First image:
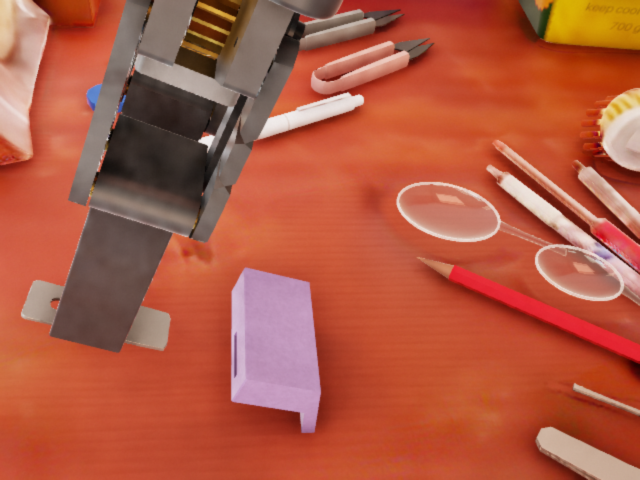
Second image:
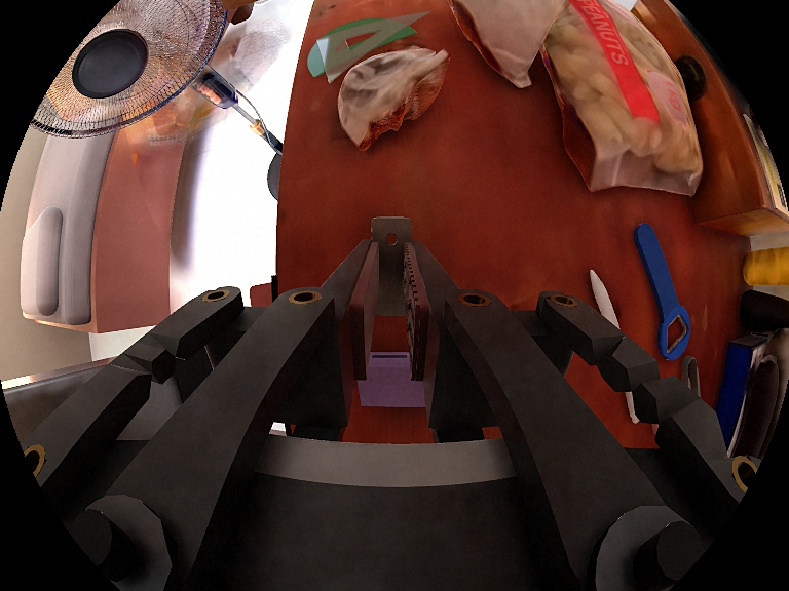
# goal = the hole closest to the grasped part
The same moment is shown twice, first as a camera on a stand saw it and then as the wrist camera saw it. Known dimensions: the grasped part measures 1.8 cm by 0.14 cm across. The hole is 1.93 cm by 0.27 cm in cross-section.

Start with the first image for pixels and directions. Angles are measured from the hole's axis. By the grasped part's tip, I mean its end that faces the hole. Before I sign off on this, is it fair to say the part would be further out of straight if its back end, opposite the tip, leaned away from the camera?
Yes

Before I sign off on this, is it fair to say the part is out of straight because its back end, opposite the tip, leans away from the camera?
Yes

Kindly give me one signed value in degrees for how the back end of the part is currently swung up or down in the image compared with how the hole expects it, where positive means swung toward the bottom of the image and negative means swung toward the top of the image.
-3°

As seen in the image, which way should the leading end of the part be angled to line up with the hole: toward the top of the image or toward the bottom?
top

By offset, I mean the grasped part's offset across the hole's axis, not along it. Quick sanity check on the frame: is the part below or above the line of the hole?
Above

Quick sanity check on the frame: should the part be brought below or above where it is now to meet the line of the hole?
Below
